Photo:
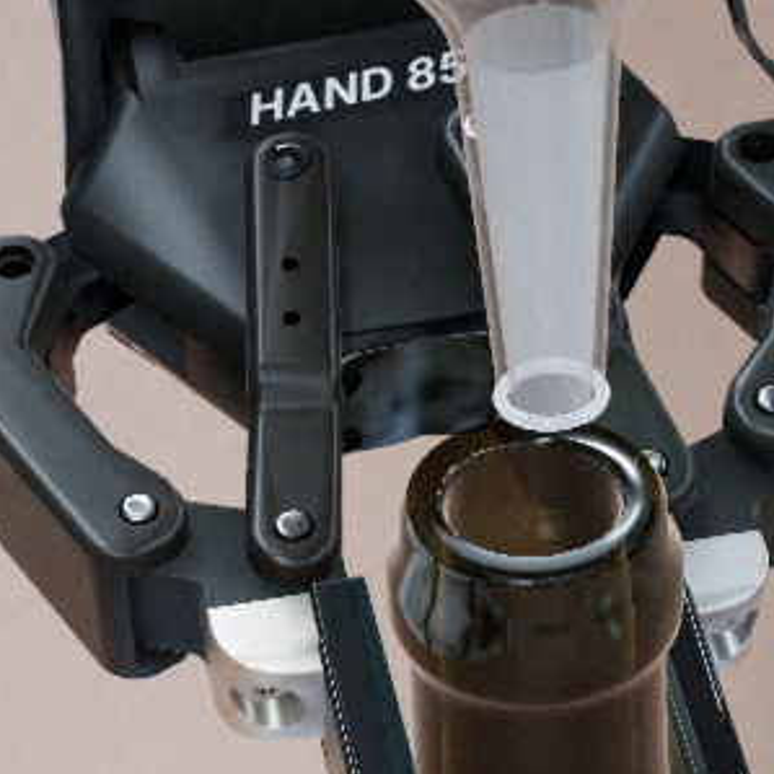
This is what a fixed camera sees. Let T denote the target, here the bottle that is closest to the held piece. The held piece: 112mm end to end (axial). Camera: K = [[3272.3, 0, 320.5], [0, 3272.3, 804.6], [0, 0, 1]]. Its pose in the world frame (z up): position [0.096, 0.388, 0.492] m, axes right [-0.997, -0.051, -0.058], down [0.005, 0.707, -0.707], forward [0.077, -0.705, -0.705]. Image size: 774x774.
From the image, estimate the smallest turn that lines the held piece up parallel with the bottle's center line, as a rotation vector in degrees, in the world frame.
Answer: [-4, -2, 0]
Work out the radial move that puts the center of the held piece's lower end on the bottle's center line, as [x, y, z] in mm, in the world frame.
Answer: [2.2, 0.2, 0.0]
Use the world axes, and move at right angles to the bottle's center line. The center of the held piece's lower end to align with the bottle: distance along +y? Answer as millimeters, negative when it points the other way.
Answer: 0.2
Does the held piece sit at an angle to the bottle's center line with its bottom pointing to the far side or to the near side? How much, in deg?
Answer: near side, 4°
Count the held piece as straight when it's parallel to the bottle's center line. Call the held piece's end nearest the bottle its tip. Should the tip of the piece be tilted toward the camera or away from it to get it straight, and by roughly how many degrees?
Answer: Away from the camera, 4°
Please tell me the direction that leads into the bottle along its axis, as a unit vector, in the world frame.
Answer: [0.00, 0.00, -1.00]
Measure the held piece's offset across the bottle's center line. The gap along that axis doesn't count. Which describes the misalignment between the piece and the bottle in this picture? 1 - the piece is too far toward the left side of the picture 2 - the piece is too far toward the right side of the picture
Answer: 2
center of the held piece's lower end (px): [551, 401]
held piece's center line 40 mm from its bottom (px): [537, 62]
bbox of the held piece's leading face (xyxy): [493, 368, 610, 434]
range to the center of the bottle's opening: 35.9 cm
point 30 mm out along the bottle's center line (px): [528, 268]
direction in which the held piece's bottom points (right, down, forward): [0.08, 0.75, 0.66]
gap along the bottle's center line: 12.7 mm
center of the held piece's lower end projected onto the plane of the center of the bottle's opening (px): [552, 493]
